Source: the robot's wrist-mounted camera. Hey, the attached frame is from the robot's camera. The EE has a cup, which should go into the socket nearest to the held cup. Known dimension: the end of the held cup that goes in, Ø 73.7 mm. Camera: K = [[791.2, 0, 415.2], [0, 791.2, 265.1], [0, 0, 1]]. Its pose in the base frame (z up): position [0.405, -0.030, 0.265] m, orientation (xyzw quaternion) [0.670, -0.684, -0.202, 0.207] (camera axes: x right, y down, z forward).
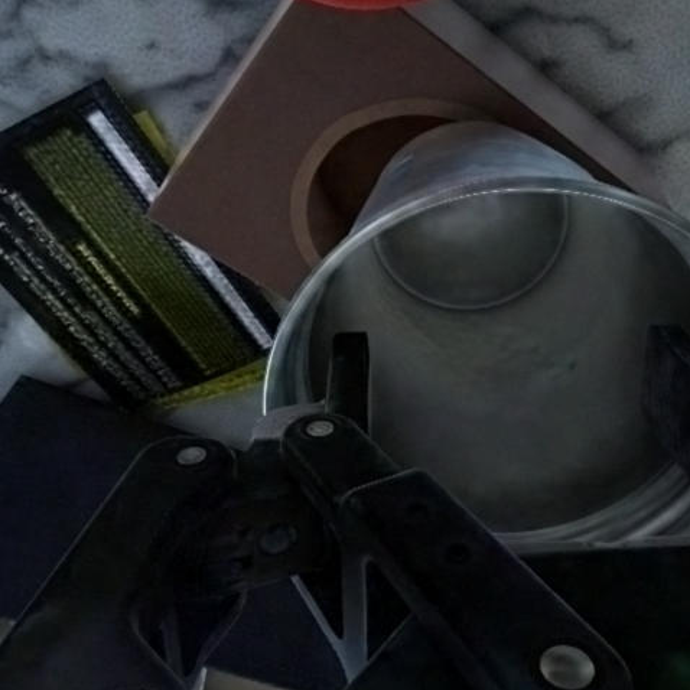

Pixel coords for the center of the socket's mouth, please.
(416, 216)

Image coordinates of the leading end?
(470, 215)

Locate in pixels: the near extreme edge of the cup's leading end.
(464, 120)

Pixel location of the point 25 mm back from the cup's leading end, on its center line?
(477, 243)

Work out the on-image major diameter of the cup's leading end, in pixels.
192

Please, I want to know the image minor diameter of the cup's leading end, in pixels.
180

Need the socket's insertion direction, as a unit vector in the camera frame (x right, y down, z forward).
[-0.01, -0.55, 0.83]

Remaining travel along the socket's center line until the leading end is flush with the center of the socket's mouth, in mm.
7.3 mm

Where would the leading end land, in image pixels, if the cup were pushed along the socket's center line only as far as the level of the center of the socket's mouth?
(469, 205)

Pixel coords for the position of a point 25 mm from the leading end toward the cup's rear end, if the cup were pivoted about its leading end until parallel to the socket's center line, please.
(476, 257)

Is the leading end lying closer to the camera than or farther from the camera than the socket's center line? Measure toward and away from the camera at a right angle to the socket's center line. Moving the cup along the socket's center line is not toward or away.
Closer

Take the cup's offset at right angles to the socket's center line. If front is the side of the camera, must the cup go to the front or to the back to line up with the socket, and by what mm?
To the back, 2.9 mm.

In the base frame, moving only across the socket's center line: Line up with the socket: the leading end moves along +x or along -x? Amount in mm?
4.2 mm -x

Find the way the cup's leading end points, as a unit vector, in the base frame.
[-0.19, 0.01, -0.98]

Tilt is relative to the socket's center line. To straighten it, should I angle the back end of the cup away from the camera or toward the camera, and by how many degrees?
Away from the camera, 11 degrees

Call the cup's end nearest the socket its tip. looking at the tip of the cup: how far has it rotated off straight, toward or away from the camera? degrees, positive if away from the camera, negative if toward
+11°

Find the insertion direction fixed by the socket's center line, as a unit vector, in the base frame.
[0.00, 0.00, -1.00]

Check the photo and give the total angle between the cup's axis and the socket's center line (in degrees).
11
